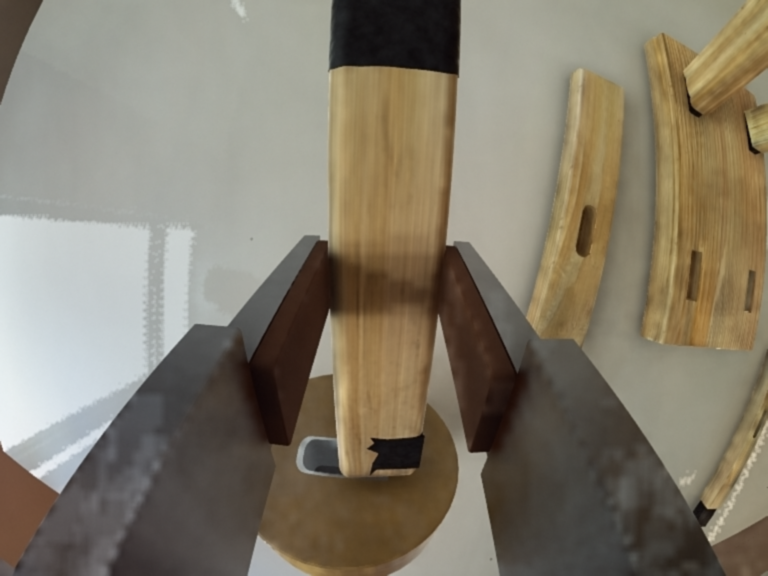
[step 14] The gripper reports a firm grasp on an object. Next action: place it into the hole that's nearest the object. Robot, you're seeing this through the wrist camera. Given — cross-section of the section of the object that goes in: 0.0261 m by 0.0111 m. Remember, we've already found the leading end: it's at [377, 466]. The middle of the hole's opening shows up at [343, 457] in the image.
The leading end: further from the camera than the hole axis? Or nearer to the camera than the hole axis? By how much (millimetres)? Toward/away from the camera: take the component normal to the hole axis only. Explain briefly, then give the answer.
Leading end at [377, 466], hole at [343, 457]
Gap along the axis ≈ 7.4 mm
Pushed straight in, it lands at [377, 475]
Its miss has a component of 18.9 px nearer to the camera
Scale that way ≈ 2.38 px/mm
Offset = 18.9 / 2.38 = 7.9 mm
Answer: nearer, 7.9 mm
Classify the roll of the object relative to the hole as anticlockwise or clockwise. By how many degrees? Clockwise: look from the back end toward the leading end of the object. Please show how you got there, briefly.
Across its leading end, its midline runs from [340, 467] to [414, 464]
Matched to the hole, that would run from [340, 463] to [415, 467]
So it's rolled about 7° anticlockwise
Answer: anticlockwise, 7°
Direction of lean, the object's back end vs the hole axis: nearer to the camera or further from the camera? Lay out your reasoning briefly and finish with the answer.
If it were straight, the object would be seen about 26° from end-on
It's seen about 37° from end-on
Its back end leans 37 - 26 = 11° further from the camera, so its leading end points nearer to the camera
Answer: further
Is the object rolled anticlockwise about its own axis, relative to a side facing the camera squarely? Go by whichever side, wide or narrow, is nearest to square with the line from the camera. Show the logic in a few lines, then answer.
Across its leading end, its midline runs from [340, 467] to [414, 464]
Square to the camera, that would run from [340, 464] to [415, 467]
So it's rolled about 6° anticlockwise
Answer: yes
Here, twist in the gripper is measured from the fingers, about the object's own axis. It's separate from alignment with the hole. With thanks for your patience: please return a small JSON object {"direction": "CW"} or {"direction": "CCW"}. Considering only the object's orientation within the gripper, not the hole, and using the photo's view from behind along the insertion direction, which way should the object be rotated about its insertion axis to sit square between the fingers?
{"direction": "CW"}
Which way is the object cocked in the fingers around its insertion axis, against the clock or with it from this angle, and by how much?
Against the clock, 6°
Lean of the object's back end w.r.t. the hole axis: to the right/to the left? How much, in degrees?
right, 1°
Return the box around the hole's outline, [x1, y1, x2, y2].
[302, 439, 383, 477]
